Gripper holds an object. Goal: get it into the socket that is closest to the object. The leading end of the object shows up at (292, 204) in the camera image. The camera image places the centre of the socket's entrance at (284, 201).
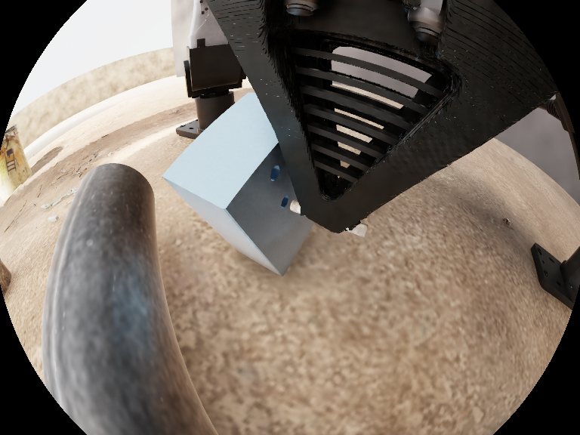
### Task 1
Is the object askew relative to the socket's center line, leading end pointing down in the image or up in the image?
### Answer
Down
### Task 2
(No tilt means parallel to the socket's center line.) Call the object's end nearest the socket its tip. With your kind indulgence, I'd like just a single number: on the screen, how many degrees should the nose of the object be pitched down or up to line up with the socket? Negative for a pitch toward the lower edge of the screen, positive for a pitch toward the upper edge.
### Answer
+3°
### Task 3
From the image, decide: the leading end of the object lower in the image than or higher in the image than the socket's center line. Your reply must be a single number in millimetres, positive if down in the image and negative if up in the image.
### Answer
0
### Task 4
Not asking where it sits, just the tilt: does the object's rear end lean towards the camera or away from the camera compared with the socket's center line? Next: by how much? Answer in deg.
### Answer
1° towards
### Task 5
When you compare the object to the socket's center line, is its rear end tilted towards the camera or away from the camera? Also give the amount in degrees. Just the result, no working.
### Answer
1° towards
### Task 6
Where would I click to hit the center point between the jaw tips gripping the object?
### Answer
(323, 220)
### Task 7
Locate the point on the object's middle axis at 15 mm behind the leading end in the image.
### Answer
(328, 217)
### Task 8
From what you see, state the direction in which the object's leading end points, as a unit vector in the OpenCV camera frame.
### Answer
[-0.86, -0.32, 0.39]
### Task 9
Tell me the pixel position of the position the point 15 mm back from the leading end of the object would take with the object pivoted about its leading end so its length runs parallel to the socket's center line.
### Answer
(327, 219)
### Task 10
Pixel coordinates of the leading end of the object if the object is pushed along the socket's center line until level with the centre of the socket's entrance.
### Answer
(285, 201)
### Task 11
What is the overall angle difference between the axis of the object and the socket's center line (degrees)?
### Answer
3
